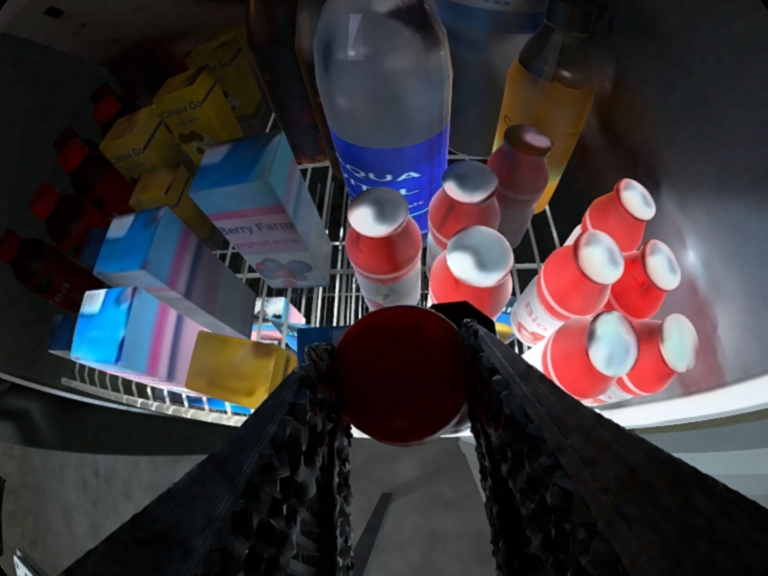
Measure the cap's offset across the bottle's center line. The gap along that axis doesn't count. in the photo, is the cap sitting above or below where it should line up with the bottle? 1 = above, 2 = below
2
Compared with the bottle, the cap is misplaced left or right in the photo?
Left
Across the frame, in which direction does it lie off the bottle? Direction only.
left
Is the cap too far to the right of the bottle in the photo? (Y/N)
N
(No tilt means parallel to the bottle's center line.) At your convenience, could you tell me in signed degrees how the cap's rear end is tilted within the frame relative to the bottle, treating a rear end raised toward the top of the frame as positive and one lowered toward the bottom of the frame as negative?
+3°
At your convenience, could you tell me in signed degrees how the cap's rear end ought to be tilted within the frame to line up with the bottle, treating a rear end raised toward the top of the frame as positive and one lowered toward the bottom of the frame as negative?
-3°
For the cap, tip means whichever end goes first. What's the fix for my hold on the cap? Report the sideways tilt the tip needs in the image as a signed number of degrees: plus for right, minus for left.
-2°
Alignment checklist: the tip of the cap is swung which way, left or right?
right
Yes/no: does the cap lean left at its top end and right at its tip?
yes
